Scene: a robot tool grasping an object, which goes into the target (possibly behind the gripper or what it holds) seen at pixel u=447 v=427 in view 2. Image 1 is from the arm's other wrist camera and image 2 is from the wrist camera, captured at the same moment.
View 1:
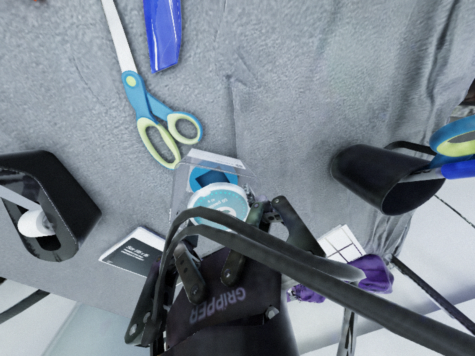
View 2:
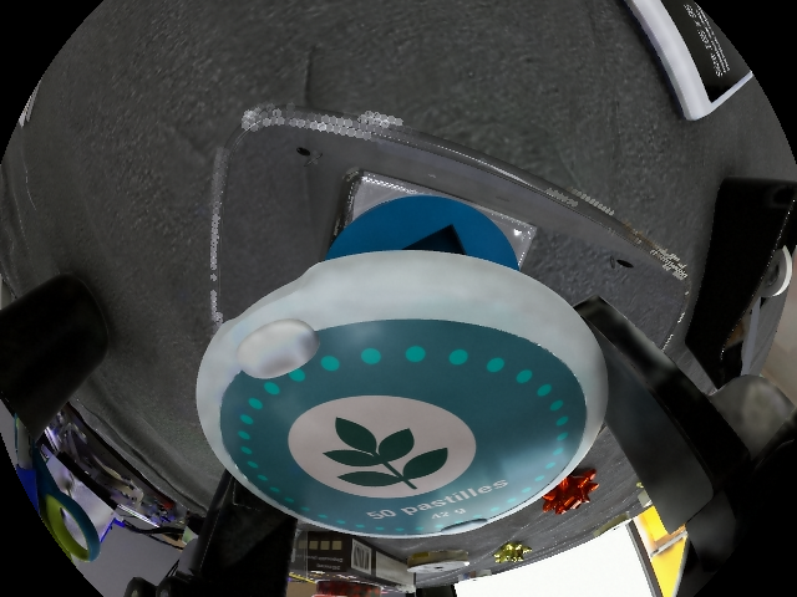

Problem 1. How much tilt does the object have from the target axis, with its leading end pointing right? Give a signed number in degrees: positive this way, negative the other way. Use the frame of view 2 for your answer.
0
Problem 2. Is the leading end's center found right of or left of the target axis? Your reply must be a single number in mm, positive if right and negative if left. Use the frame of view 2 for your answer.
-9.2
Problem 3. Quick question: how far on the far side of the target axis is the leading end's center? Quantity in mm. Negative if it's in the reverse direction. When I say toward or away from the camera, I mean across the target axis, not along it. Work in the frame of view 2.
-2.5
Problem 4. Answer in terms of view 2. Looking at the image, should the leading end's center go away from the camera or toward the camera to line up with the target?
Away
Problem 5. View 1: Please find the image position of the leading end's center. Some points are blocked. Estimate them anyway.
(220, 209)
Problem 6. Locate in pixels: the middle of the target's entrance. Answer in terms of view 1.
(213, 204)
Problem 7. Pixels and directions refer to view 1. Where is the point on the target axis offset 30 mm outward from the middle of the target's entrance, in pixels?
(212, 222)
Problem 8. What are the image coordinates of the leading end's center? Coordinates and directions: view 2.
(404, 456)
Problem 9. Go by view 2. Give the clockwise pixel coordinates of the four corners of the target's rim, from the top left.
(236, 117), (692, 288), (513, 510), (244, 478)
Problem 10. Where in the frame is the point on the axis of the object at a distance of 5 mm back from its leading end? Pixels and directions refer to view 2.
(404, 479)
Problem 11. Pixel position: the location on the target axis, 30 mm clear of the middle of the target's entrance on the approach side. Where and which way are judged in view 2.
(469, 565)
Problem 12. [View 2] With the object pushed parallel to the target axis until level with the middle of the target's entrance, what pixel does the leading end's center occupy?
(403, 425)
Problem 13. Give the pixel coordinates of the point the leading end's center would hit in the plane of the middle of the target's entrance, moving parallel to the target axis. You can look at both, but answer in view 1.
(220, 204)
